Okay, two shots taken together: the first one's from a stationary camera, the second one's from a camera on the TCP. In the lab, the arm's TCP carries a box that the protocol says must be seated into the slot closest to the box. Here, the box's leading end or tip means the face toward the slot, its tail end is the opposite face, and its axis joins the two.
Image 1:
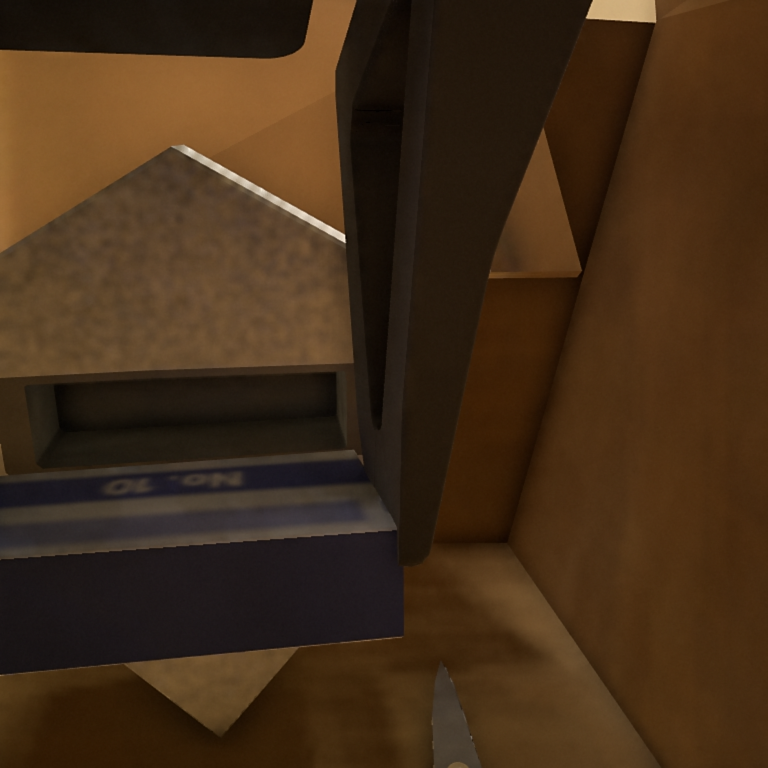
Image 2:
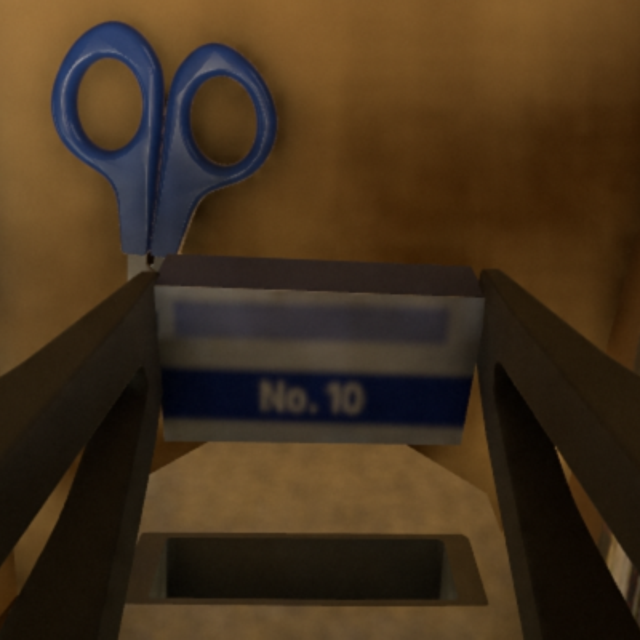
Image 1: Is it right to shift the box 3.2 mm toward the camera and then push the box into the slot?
Not yet. Swing the box's tail end 4.3° away from the camera, pivoting on its leading end. Then make that move, and guide it straight in.
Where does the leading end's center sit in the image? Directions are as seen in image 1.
(178, 506)
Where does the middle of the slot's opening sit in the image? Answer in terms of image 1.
(193, 418)
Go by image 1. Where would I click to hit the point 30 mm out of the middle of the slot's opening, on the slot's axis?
(177, 497)
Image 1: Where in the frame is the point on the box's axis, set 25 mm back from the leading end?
(154, 597)
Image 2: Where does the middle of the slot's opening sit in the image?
(306, 567)
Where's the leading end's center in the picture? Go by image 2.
(315, 421)
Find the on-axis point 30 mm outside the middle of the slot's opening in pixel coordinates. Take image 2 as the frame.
(312, 411)
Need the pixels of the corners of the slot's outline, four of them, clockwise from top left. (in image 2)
(165, 537), (443, 539), (458, 599), (147, 599)
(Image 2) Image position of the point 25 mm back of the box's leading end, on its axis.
(322, 288)
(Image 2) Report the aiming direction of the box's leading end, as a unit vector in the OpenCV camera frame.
[-0.06, 0.96, 0.27]
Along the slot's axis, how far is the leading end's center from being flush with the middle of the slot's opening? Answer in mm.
26.3 mm
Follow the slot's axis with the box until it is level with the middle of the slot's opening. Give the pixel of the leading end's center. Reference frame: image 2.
(309, 554)
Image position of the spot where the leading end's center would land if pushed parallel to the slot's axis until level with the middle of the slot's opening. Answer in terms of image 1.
(191, 435)
